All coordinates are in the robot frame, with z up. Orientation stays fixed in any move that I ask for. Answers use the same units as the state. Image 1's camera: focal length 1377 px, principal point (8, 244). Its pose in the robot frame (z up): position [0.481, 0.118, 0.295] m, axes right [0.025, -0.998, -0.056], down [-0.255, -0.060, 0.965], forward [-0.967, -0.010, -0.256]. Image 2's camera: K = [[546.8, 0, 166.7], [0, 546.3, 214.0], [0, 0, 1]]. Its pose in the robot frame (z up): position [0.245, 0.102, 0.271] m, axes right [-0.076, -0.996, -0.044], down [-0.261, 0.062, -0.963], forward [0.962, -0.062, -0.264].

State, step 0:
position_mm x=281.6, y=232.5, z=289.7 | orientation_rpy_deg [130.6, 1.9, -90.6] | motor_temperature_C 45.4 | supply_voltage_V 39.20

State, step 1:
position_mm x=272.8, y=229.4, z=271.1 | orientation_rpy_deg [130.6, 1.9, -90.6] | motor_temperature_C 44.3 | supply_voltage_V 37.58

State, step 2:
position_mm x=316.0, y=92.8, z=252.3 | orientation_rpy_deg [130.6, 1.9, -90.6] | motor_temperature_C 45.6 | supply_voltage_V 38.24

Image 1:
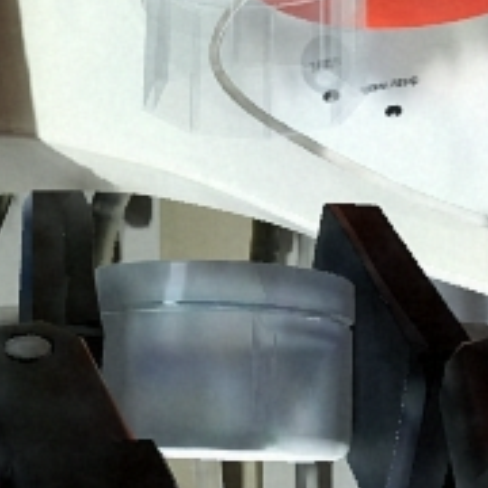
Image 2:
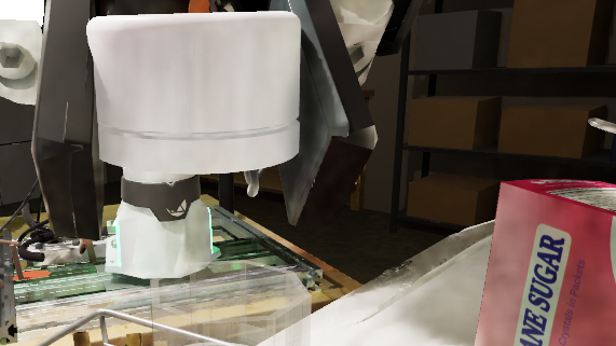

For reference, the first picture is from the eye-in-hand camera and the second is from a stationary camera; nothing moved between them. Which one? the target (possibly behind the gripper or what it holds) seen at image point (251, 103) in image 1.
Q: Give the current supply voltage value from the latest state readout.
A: 38.24 V
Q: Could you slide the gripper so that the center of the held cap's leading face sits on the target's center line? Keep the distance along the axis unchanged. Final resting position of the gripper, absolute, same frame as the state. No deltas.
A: x=314.0, y=88.4, z=252.3
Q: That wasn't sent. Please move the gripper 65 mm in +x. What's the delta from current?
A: x=65.0, y=0.0, z=0.0
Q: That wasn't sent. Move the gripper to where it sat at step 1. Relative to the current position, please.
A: x=-43.2, y=136.6, z=18.8
